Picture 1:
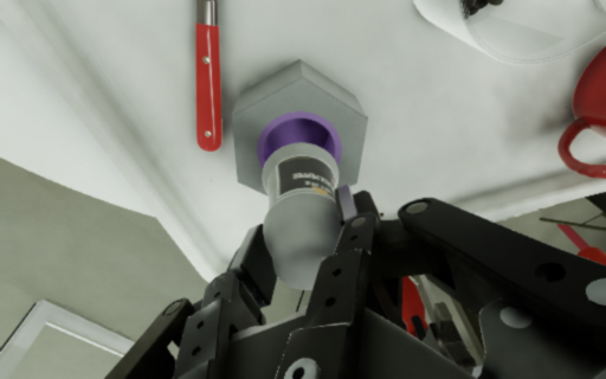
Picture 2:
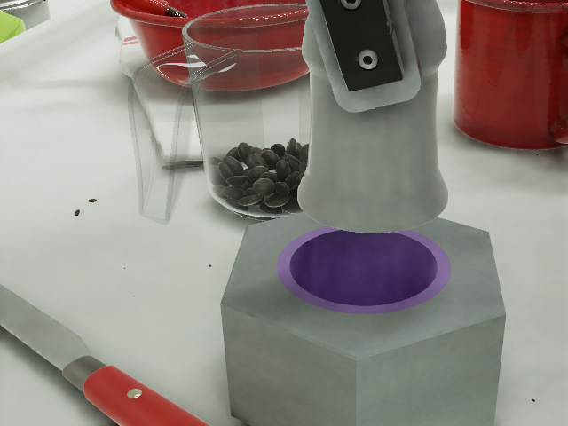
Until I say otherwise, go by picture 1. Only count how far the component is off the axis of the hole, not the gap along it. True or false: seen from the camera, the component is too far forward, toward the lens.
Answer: False
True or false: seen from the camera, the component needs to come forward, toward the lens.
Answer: True
